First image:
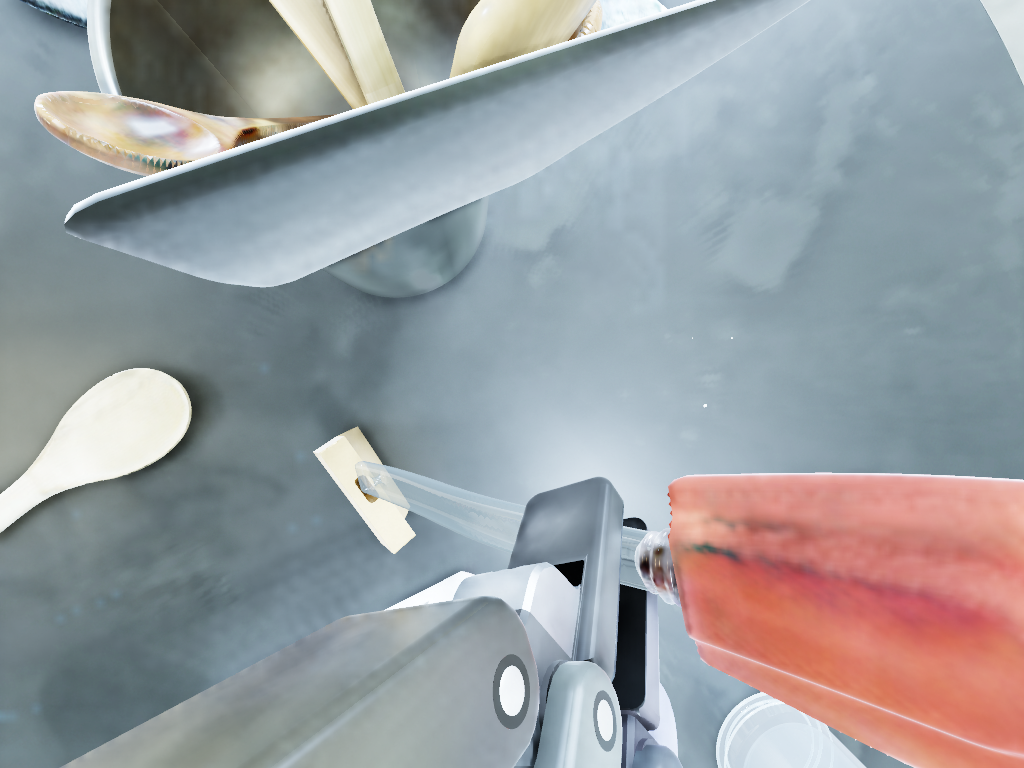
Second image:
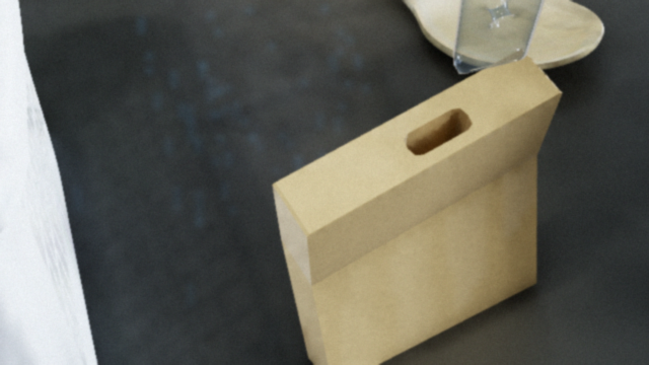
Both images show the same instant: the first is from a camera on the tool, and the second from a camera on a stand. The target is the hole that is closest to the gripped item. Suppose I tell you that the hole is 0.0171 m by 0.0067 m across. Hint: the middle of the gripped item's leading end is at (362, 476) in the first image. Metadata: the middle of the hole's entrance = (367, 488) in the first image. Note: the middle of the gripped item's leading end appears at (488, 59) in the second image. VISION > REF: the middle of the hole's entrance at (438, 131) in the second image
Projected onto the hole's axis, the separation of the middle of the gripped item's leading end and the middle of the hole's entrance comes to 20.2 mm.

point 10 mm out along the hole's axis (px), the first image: (371, 490)
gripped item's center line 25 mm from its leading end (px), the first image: (380, 480)
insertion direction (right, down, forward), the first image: [-0.51, 0.12, 0.85]
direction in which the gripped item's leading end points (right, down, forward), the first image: [-0.62, 0.08, 0.78]
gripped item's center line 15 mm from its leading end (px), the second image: (498, 24)
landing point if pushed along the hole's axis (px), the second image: (476, 108)
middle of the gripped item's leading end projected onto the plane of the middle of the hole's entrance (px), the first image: (354, 473)

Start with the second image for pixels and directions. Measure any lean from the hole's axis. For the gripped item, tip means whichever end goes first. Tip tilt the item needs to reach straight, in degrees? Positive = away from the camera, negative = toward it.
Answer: -8°

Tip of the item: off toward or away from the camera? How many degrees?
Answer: Away, 8°

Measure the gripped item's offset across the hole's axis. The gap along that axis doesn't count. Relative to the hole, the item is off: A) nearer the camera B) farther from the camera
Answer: B

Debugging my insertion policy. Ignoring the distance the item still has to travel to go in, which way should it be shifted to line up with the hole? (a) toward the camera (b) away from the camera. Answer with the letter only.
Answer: a

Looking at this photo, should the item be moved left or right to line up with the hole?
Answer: It should be moved left.

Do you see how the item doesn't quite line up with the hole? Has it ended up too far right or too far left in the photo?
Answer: It's ended up too far right.

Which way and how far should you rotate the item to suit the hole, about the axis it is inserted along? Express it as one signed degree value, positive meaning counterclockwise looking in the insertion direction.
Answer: +18°
